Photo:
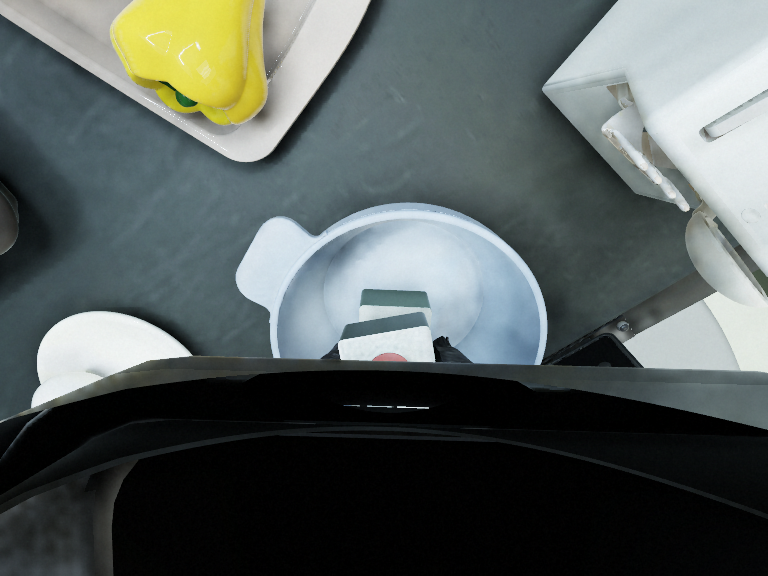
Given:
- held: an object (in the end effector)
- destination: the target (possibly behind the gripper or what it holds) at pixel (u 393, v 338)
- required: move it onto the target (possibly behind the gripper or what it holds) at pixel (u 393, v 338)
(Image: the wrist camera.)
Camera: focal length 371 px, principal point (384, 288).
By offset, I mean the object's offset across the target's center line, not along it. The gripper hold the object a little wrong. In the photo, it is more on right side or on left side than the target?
Left side

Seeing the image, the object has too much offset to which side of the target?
The left

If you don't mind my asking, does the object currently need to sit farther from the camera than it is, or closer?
farther

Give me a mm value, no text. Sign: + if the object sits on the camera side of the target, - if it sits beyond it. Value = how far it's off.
3.8

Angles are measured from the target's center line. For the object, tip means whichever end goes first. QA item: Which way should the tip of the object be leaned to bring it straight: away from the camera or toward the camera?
The tip should be leaned 11° toward the camera.

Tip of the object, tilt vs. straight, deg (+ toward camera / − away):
-11°

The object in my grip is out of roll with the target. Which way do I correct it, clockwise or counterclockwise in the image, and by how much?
Clockwise, by 13°.

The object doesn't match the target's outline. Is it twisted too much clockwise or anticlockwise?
anticlockwise

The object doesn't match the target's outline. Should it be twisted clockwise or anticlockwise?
clockwise
